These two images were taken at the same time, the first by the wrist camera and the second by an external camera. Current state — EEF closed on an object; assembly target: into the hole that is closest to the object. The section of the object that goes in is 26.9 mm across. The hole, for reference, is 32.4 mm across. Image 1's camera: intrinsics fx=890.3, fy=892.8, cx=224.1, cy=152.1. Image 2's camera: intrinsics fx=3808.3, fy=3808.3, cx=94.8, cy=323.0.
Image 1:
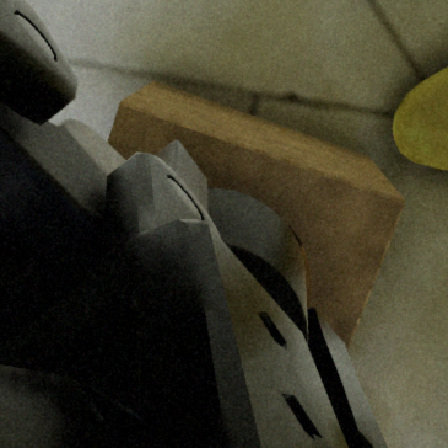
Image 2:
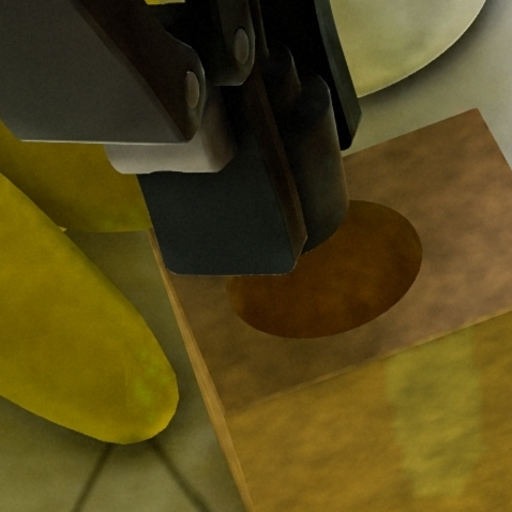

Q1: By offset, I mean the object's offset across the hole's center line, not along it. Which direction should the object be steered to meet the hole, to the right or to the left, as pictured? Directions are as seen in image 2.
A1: It should be steered to the right.
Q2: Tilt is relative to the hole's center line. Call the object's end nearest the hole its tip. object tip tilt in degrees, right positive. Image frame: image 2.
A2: -5
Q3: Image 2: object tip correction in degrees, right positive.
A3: 5
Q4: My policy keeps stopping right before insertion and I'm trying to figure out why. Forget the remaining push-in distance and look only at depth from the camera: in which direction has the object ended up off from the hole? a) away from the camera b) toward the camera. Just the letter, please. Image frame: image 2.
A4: b
